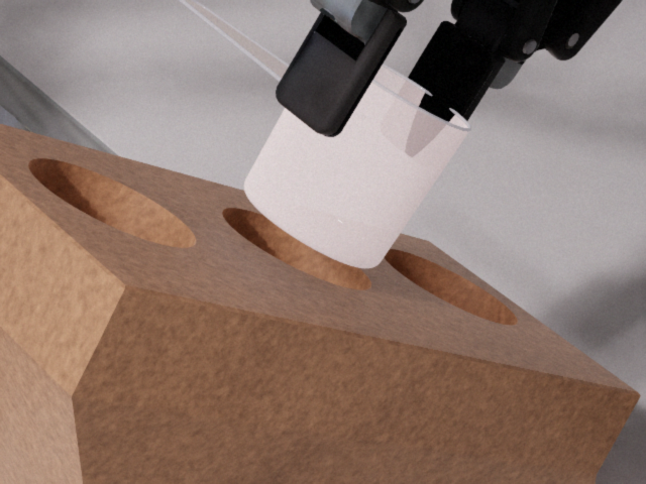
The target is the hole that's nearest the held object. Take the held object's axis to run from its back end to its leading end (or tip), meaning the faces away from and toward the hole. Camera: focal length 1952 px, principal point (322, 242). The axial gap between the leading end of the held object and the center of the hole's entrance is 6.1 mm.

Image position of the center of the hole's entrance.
(297, 248)
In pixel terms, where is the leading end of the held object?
(307, 229)
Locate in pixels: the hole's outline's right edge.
(371, 286)
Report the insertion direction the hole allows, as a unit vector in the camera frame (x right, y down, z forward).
[-0.45, 0.87, 0.20]
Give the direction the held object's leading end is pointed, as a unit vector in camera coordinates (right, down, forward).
[-0.51, 0.83, 0.20]
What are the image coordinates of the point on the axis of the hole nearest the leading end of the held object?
(307, 229)
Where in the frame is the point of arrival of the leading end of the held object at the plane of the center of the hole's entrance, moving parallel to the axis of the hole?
(298, 248)
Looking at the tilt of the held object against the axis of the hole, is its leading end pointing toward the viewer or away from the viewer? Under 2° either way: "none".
none
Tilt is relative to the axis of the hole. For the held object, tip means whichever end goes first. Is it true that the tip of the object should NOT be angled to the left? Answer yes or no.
yes
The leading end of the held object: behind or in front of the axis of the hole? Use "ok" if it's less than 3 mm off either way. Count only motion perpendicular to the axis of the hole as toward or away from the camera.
ok
